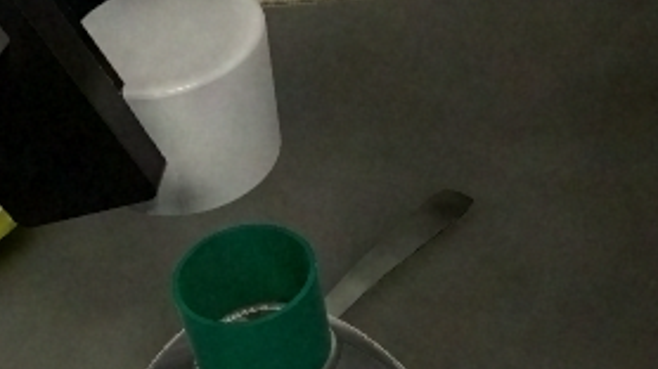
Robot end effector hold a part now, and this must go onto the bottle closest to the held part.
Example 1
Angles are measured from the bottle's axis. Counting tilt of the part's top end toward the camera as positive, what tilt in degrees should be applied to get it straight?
-2°
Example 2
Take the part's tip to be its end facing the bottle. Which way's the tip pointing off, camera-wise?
Away from the camera.
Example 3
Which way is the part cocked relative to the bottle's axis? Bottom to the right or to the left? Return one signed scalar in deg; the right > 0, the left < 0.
-4
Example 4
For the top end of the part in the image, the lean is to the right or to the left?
right
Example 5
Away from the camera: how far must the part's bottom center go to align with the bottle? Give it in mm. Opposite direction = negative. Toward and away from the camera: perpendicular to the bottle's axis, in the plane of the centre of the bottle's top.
-0.8
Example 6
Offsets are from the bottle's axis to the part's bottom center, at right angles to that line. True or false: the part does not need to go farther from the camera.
True
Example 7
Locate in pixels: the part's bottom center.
(186,152)
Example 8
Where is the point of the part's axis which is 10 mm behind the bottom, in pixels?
(173,88)
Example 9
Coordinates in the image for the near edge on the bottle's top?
(257,324)
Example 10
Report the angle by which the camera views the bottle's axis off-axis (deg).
47
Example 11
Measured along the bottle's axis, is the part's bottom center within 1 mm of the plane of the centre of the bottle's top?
No
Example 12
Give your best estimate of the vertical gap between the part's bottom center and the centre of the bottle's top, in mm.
22.0
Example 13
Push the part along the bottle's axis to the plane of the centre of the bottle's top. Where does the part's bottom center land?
(221,275)
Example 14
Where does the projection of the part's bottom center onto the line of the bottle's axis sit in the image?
(209,150)
